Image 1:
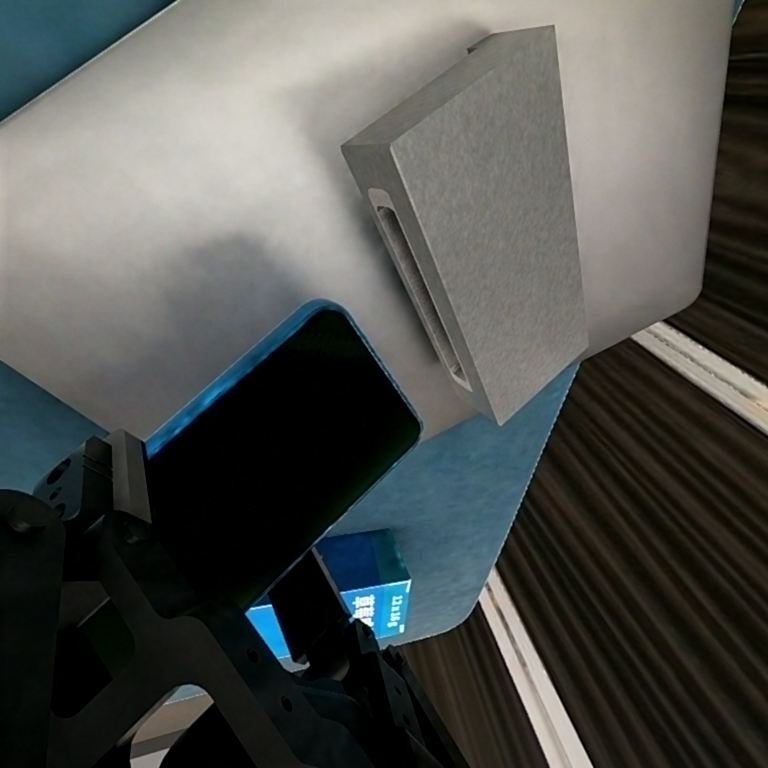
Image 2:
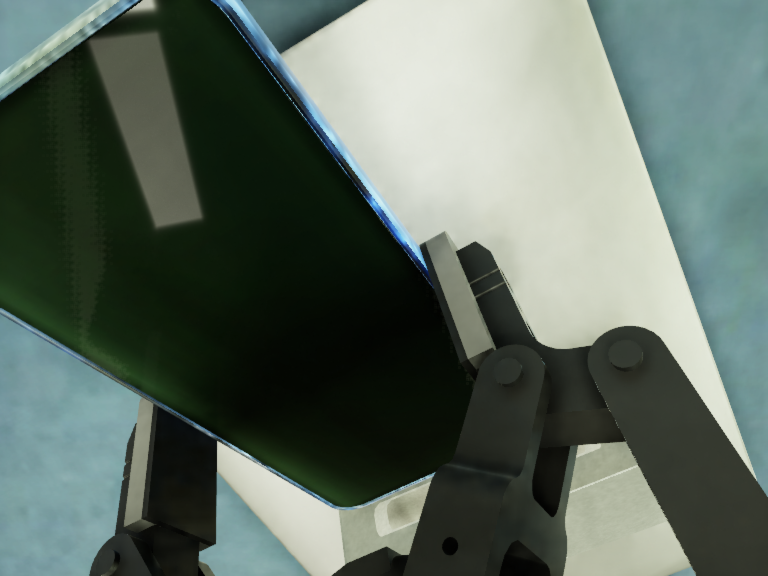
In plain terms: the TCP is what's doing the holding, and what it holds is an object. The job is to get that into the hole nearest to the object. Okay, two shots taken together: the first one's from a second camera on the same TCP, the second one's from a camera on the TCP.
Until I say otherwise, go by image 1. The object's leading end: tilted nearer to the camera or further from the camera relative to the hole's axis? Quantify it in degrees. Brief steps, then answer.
Leading end at [386, 368]
50 mm back along its center line: [279, 467]
If it were straight, that would be at [274, 461]
The difference has a component of 0.2 px nearer to the camera
At about 0.59 px/mm, that's 0.2 / 0.59 = 0.3 mm
Its back end leans asin(0.3 / 50) = 0° that way
Answer: 0°

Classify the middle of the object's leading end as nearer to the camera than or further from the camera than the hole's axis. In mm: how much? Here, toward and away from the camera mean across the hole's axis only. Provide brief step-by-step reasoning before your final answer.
Image 1: leading end at [386, 368], hole at [428, 308]
Image 2: leading end at [438, 462], hole at [480, 478]
Let g be the gap along the axis, d the offset away from image 1's camera, and s the offset downward in image 1
s ≈ 7.1 mm
In image 1 it looks 24.7 mm out along the axis: 0.94 g + 0.34 d - 0.01 s = 24.7
In image 2 it looks 12.9 mm out along the axis: 0.49 g + 0.84 d - 0.24 s = 12.9
Solving: g = 25.4 mm, d = 2.6 mm
Answer: further, 2.6 mm

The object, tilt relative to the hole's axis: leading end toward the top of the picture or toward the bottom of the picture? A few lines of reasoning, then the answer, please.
Leading end at [386, 368]
50 mm back along its center line: [279, 467]
If it were straight, that would be at [274, 461]
The difference has a component of 8.0 px toward the bottom of the picture
At about 2.96 px/mm, that's 8.0 / 2.96 = 2.7 mm
Its back end leans asin(2.7 / 50) = 3° that way, so its leading end points toward the top of the picture
Answer: up

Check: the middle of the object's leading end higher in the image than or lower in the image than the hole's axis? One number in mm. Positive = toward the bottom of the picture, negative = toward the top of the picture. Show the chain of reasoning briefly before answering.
Leading end at [386, 368], hole at [428, 308]
Gap along the axis ≈ 25.4 mm
Pushed straight in, it lands at [438, 324]
Its miss has a component of 19.6 px toward the bottom of the picture
Scale that way ≈ 2.77 px/mm
Offset = 19.6 / 2.77 = 7.1 mm
Answer: 7.1

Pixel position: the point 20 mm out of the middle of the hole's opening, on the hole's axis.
[386, 342]

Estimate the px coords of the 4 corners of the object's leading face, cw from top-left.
[331, 294], [344, 302], [428, 425], [415, 414]

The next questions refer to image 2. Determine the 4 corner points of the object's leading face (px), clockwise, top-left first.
[353, 488], [522, 411], [532, 434], [357, 512]

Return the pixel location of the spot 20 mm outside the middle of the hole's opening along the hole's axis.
[461, 455]

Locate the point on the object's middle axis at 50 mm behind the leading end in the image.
[364, 398]

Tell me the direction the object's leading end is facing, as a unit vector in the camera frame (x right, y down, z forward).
[0.48, 0.56, 0.68]

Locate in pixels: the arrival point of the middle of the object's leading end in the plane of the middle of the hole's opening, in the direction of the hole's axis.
[464, 491]
